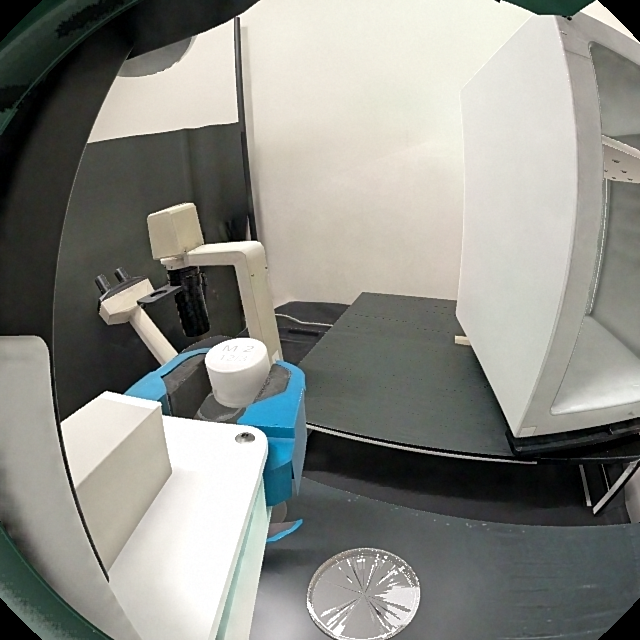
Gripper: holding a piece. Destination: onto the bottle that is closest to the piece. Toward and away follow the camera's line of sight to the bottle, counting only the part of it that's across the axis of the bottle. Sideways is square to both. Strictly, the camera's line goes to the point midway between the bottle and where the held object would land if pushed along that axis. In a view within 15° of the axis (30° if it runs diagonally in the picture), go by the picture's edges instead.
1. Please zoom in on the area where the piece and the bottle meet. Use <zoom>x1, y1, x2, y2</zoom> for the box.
<zoom>170, 300, 350, 480</zoom>
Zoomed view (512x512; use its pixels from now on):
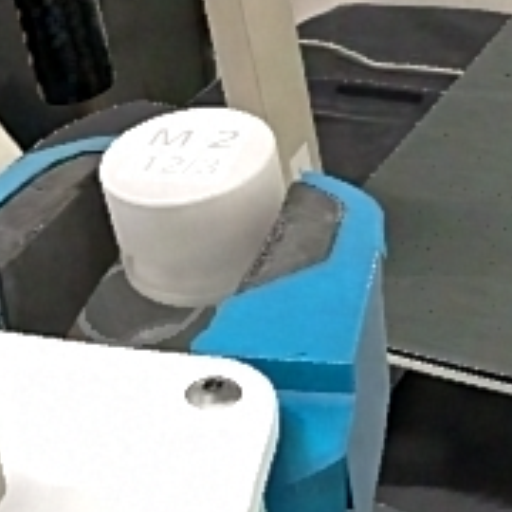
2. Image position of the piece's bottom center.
(209, 247)
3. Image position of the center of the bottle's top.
(142, 298)
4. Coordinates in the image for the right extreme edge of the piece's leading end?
(292, 224)
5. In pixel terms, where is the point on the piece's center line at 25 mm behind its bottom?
(187, 157)
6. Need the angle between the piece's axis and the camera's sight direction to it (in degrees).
54°
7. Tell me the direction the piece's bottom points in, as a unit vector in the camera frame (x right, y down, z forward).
[0.05, 0.90, 0.43]
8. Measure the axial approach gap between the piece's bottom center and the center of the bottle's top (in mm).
15.6 mm
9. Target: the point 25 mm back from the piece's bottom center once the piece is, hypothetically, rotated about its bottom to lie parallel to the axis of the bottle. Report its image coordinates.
(186, 157)
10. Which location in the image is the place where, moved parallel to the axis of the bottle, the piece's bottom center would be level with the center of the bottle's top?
(222, 297)
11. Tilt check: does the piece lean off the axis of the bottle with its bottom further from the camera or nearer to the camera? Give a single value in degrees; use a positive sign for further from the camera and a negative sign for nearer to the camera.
1
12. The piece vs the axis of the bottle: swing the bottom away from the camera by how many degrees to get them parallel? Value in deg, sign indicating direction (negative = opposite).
-1
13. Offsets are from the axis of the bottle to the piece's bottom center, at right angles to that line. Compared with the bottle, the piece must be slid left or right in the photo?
Left
